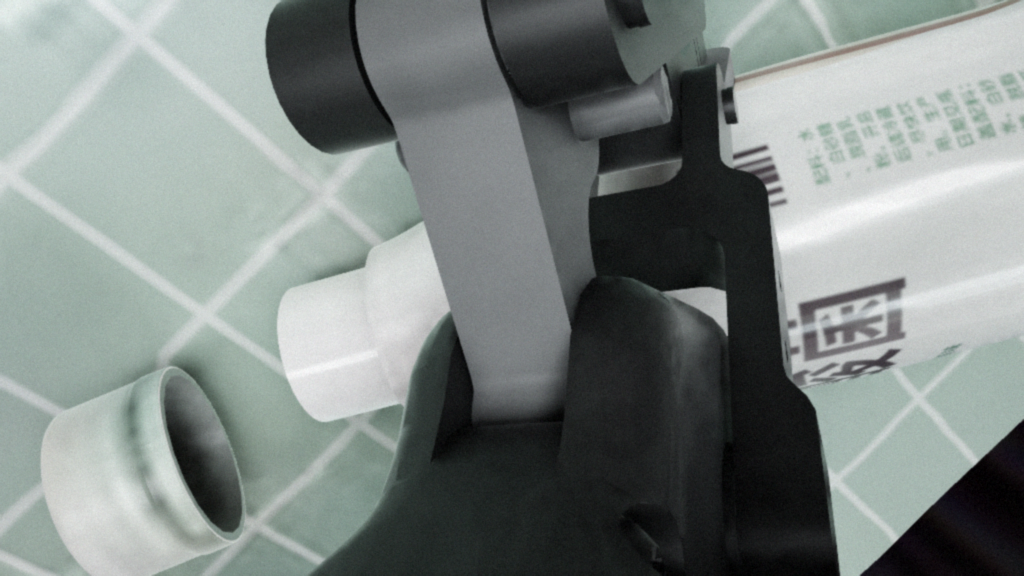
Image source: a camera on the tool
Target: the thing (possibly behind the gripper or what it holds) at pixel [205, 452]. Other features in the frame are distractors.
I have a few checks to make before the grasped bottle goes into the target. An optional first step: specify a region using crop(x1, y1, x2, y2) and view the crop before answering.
crop(100, 116, 560, 576)
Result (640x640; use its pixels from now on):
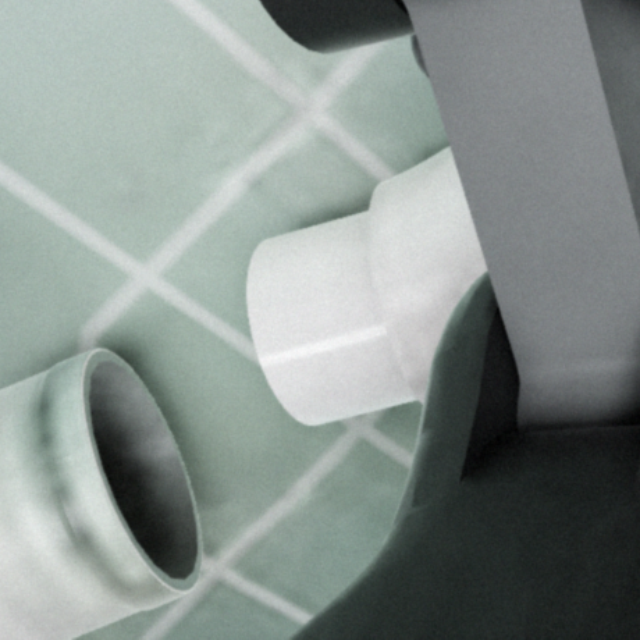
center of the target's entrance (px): (146,468)
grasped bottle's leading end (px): (295,330)
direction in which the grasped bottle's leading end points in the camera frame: [-0.96, 0.26, 0.14]
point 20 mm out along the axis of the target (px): (278,414)
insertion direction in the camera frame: [-0.92, 0.37, -0.13]
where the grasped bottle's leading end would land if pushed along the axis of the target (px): (136,394)

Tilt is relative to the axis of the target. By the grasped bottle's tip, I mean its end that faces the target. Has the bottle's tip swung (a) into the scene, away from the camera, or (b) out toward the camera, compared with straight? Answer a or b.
a

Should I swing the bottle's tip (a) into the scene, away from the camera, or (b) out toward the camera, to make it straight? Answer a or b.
b

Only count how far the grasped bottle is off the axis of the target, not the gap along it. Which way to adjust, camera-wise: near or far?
Near.

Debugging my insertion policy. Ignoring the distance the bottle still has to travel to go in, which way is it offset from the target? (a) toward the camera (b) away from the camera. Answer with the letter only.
b

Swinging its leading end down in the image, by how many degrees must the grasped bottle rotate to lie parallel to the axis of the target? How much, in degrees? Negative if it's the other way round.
7

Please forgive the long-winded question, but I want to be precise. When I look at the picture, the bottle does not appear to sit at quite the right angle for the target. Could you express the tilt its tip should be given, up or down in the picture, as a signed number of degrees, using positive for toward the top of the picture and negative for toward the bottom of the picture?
-7°
